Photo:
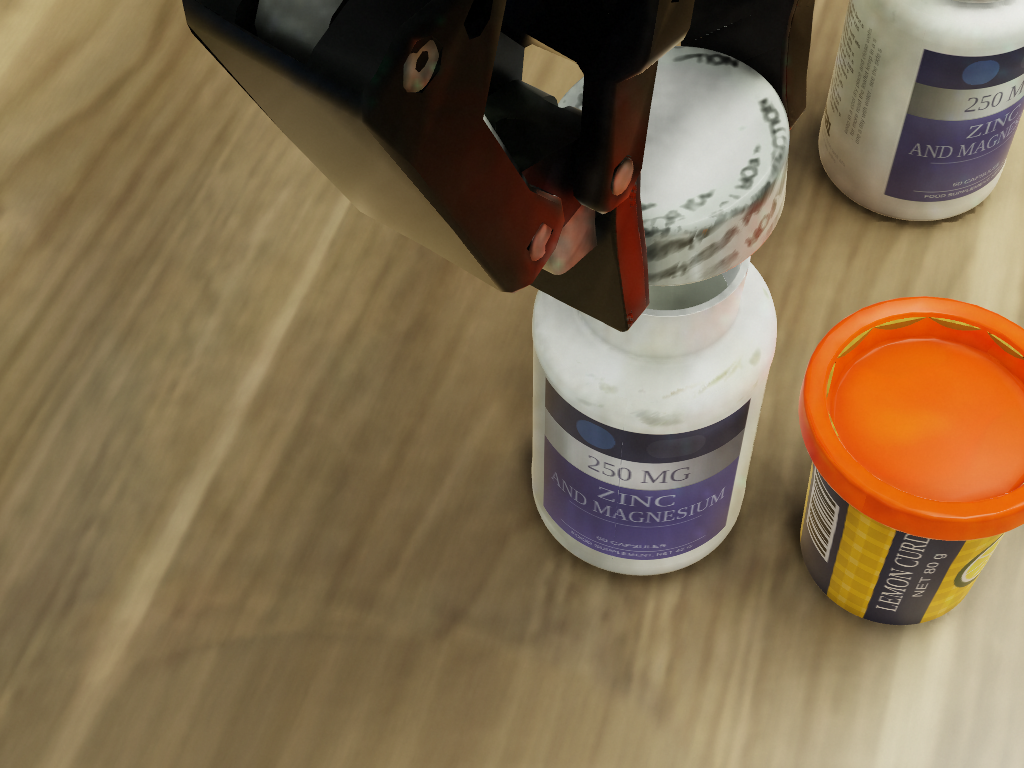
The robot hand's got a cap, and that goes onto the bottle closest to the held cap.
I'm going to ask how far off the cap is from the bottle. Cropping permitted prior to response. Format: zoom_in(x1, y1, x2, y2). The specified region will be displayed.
zoom_in(480, 30, 860, 410)
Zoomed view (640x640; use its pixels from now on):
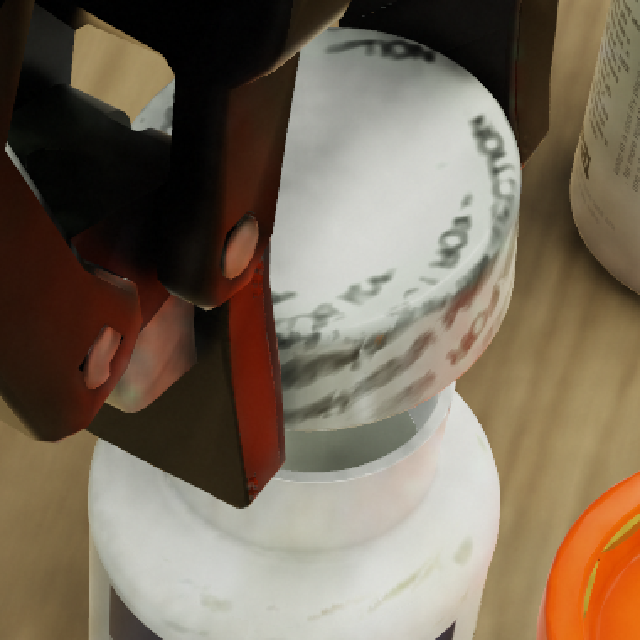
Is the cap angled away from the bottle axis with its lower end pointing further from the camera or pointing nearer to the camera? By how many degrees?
Further, 3°
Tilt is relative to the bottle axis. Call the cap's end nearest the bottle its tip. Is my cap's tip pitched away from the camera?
Yes.
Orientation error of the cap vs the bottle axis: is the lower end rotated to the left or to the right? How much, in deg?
Right, 7°
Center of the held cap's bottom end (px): (318, 285)
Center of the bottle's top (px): (306, 364)
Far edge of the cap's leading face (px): (332, 142)
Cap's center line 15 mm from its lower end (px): (310, 186)
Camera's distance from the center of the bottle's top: 28.0 cm
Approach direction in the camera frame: [0.01, 0.57, 0.82]
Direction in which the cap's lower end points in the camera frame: [0.14, 0.54, 0.83]
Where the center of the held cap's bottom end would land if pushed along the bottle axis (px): (310, 364)
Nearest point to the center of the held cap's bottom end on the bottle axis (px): (315, 285)
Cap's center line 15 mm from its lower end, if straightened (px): (329, 181)
